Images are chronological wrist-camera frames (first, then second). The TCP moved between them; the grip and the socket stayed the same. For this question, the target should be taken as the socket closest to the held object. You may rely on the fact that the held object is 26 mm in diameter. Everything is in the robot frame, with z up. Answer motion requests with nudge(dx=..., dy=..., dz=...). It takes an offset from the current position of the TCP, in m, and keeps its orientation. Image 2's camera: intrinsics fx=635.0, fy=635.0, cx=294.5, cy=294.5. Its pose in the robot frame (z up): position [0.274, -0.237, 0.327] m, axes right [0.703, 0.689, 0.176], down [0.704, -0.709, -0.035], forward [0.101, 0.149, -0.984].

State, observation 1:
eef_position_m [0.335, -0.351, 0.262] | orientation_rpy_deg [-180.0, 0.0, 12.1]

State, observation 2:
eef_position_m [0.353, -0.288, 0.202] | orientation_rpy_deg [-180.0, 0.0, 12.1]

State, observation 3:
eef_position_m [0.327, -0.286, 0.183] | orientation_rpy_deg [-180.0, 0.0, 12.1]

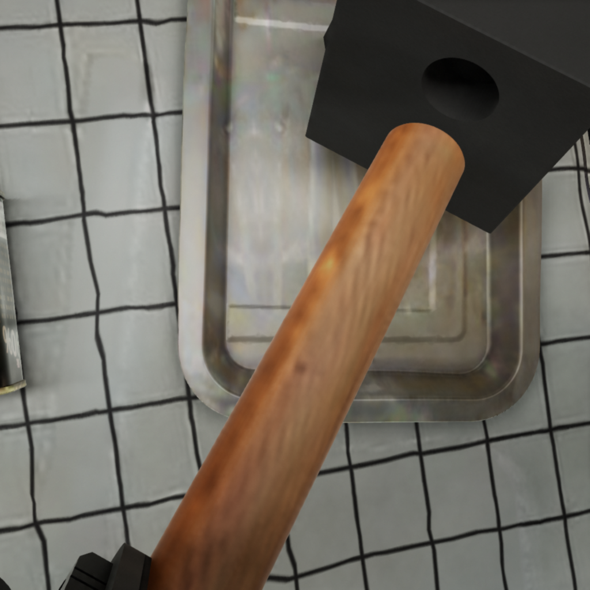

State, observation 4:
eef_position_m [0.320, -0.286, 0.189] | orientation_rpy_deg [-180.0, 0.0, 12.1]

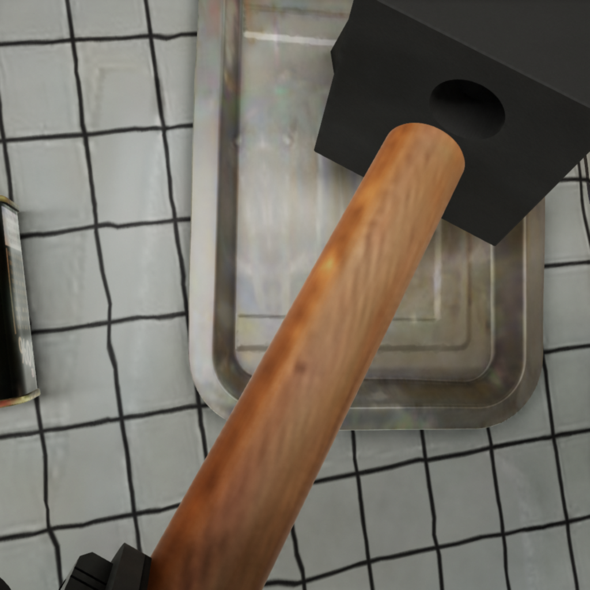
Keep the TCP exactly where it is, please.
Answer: nudge(dx=0.000, dy=0.000, dz=0.000)
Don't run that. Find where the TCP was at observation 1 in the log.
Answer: [0.335, -0.351, 0.262]
